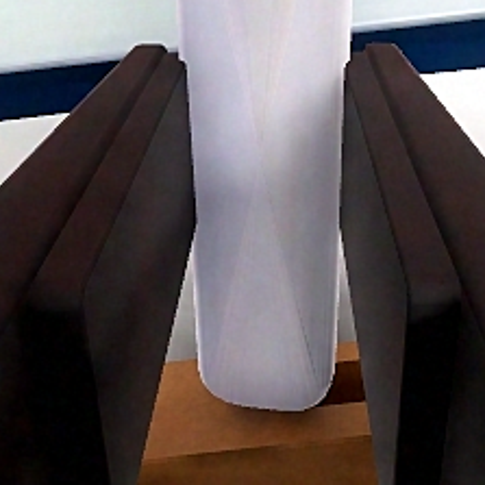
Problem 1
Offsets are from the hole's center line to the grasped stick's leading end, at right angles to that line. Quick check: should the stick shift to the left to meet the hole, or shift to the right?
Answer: It should shift to the right.
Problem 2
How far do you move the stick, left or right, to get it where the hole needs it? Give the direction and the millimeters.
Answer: 15.0 mm right
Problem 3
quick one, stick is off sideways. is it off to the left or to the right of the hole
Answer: to the left
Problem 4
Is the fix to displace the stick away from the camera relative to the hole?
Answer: Yes
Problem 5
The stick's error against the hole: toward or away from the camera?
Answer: Toward
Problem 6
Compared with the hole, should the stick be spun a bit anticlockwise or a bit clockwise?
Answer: anticlockwise
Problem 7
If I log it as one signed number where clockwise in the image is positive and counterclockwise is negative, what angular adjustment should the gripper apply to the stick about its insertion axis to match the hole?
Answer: -7°
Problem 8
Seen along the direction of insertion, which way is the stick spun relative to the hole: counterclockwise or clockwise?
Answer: It's spun clockwise.
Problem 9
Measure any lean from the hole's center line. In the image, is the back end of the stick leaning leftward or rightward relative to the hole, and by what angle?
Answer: Rightward, 7°
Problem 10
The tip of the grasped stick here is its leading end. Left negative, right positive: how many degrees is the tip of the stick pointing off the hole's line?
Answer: -7°
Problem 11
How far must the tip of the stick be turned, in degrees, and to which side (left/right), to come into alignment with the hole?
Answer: 7 degrees, right
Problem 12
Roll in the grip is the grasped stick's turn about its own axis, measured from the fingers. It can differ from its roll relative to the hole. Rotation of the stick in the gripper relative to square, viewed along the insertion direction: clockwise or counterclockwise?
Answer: Clockwise
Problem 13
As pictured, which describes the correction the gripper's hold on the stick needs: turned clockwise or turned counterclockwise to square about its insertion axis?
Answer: It needs to be turned counterclockwise.
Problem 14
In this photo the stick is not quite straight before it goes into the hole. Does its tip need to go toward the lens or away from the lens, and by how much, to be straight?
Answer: Toward the lens, 12°
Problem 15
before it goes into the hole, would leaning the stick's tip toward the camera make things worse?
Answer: no
